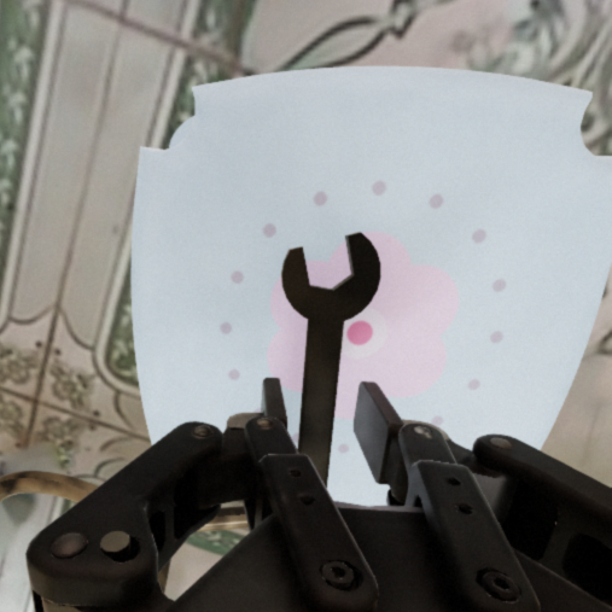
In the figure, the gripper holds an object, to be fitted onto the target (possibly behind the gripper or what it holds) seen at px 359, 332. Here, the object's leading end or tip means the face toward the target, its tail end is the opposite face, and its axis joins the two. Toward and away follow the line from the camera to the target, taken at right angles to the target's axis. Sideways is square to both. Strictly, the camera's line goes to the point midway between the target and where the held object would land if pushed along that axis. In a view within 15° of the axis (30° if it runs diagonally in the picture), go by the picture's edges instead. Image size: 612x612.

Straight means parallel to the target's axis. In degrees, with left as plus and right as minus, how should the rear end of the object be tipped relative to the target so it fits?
+2°
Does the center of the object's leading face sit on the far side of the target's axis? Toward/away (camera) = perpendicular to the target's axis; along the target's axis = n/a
yes
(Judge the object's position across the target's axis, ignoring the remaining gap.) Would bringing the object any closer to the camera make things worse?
No
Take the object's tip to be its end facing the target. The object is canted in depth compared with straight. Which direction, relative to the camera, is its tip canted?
Away from the camera
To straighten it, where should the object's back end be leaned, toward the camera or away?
It should be leaned away from the camera.
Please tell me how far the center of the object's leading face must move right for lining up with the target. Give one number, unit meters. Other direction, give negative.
+0.0313
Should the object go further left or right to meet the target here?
right
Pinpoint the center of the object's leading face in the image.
[317, 415]
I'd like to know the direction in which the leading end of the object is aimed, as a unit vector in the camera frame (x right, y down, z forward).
[0.05, -0.29, 0.95]
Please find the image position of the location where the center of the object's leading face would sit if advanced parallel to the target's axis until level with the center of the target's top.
[306, 379]
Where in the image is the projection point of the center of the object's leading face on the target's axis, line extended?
[382, 360]
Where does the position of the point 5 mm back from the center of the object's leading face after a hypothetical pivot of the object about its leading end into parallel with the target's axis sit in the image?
[319, 422]
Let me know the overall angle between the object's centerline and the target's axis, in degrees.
4°
